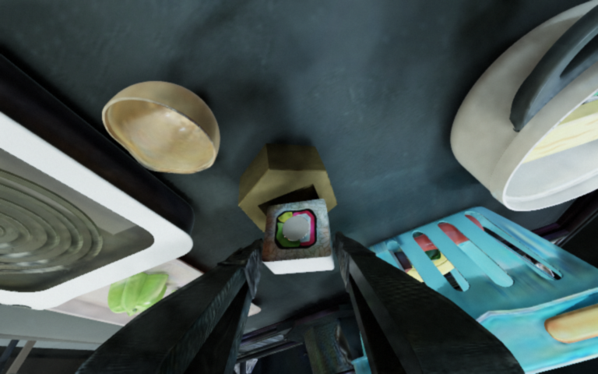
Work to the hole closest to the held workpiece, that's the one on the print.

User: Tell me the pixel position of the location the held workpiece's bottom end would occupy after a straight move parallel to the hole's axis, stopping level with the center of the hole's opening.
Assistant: [297, 206]
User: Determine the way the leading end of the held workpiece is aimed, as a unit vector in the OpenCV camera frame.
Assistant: [-0.01, -0.76, 0.65]
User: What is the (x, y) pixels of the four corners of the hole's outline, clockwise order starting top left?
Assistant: [257, 205], [312, 183], [322, 205], [272, 224]
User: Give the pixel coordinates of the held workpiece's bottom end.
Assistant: [299, 211]
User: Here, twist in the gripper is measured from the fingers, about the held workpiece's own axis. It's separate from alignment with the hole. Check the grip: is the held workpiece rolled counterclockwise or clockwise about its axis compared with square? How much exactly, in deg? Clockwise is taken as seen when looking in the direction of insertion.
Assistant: Counterclockwise, 8 deg
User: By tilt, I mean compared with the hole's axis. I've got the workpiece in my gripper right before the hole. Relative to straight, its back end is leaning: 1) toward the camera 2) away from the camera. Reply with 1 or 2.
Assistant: 2
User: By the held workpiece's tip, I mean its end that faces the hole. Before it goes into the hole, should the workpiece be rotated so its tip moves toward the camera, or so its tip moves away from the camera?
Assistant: It should be rotated so its tip moves away from the camera.
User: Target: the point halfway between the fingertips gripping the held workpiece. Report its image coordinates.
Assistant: [299, 241]
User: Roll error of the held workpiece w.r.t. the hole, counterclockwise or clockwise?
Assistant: Clockwise
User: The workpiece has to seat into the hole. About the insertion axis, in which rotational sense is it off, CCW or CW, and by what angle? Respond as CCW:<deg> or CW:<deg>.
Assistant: CW:7
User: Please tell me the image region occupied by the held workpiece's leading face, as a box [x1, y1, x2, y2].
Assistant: [267, 198, 328, 222]
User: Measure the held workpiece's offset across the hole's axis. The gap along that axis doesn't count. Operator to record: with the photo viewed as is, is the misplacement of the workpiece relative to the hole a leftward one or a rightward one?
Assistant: Rightward
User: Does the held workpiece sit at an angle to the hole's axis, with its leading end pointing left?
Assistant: No
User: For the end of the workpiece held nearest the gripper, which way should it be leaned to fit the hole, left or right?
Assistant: right
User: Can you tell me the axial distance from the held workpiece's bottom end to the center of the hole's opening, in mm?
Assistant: 4.1 mm
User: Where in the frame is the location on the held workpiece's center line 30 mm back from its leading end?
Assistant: [299, 255]
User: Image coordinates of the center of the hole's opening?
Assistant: [291, 205]
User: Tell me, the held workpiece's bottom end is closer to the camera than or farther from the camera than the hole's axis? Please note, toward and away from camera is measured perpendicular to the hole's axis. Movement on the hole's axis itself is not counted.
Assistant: Farther
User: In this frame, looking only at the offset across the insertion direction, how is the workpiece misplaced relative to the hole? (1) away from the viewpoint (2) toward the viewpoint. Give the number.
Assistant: 1
